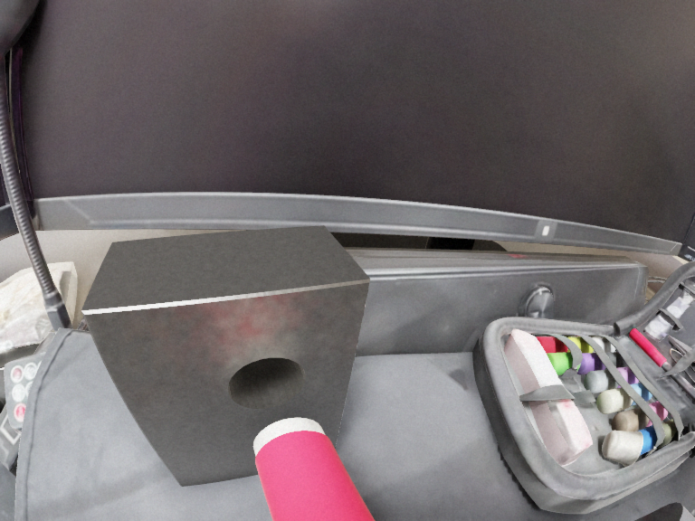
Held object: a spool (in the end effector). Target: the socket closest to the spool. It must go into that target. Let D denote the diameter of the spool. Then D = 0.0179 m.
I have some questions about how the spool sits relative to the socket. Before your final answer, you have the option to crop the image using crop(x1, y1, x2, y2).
crop(120, 251, 390, 521)
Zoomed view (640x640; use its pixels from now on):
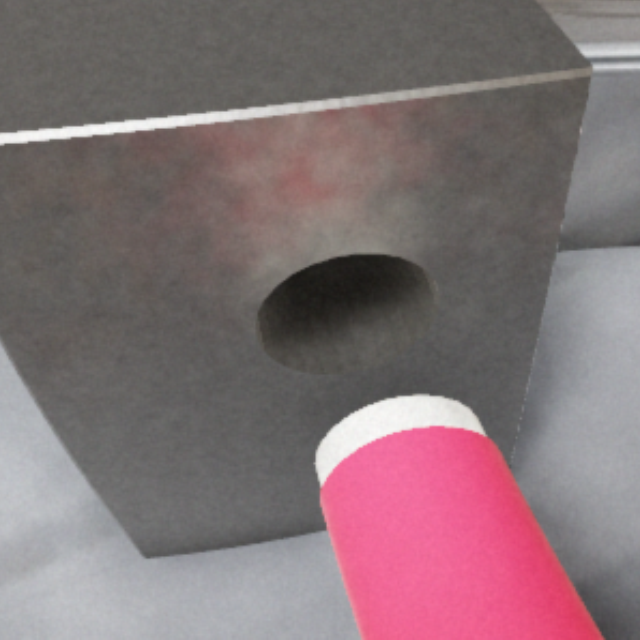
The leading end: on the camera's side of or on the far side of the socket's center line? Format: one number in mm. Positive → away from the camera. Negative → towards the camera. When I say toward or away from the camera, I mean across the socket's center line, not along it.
2.2
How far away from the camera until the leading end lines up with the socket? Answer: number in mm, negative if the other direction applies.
-2.2
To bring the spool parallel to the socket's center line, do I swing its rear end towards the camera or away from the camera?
away
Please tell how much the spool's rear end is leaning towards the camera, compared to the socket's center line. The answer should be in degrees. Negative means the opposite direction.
9
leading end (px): (398, 448)
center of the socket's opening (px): (349, 319)
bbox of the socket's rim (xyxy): [255, 253, 439, 374]
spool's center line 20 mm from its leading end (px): (468, 617)
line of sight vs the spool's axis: 53 deg
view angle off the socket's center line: 52 deg
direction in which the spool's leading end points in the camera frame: [-0.40, -0.33, 0.85]
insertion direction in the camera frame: [-0.40, -0.48, 0.78]
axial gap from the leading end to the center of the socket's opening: 16.0 mm
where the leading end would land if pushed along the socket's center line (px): (357, 329)
